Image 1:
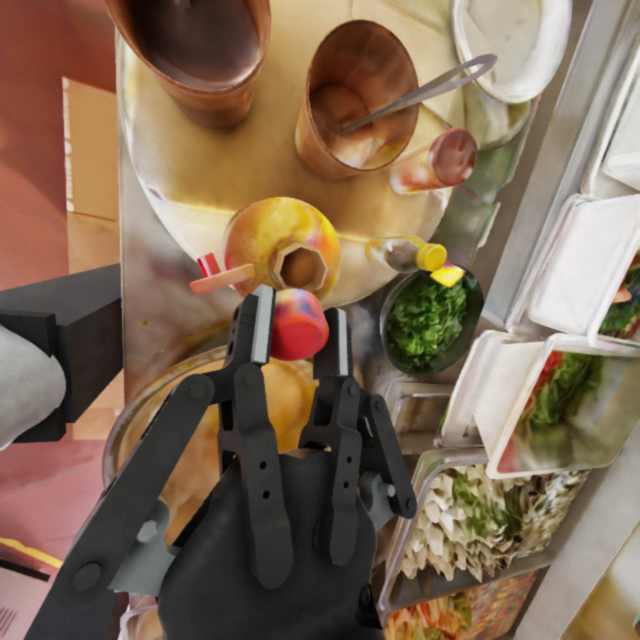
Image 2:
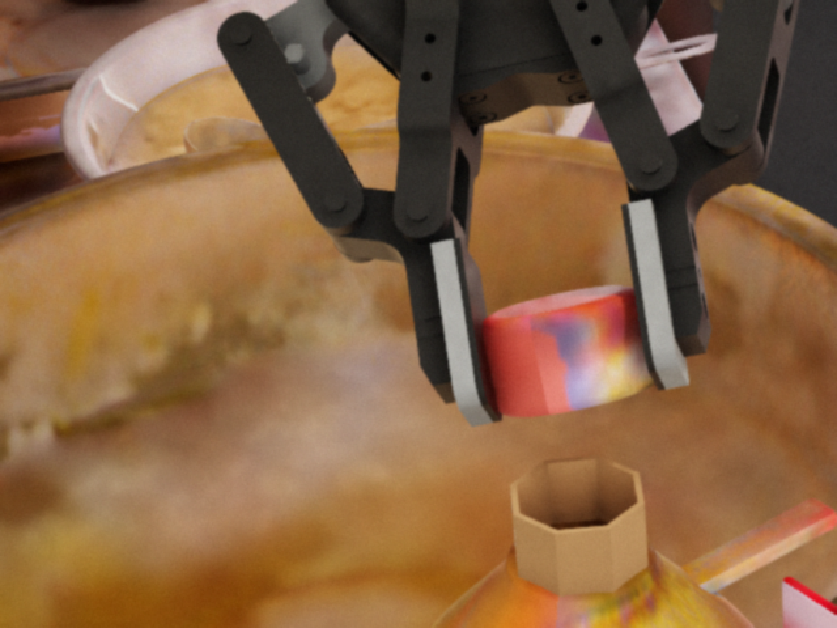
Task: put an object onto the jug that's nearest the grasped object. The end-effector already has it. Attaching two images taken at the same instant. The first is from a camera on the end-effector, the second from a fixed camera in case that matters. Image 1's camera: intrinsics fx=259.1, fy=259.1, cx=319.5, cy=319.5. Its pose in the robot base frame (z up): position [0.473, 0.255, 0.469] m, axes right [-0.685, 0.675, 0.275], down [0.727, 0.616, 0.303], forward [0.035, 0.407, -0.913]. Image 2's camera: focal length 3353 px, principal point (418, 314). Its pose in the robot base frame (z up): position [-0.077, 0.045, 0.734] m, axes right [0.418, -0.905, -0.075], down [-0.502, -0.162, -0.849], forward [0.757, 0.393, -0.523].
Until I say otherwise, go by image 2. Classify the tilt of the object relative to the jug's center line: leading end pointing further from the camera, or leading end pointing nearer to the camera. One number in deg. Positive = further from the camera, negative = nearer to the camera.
-25
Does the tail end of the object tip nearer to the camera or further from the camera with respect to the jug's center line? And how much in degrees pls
Further, 25°
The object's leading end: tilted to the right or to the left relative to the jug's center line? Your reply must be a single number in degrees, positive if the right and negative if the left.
9
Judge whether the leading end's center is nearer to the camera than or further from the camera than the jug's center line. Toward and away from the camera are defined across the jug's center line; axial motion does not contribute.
Further
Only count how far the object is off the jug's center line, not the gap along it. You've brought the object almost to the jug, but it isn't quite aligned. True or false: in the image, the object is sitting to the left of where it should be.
False
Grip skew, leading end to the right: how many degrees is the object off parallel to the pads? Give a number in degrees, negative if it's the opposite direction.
0
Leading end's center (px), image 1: (289, 312)
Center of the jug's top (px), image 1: (303, 271)
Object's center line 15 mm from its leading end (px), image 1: (294, 332)
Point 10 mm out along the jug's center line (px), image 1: (307, 273)
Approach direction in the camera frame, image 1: [-0.27, -0.30, 0.91]
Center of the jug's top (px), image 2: (576, 493)
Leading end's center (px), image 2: (579, 398)
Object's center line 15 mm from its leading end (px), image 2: (564, 332)
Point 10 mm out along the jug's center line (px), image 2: (574, 455)
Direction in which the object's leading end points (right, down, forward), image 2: [0.22, 0.97, 0.11]
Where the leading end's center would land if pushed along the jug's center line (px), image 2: (581, 431)
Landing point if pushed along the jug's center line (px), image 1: (287, 308)
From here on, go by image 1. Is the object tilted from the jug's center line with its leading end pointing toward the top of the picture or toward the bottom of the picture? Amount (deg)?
Up, 26°
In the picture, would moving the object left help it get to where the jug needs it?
No
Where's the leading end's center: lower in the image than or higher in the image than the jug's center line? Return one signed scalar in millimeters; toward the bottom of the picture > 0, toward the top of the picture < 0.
21.6
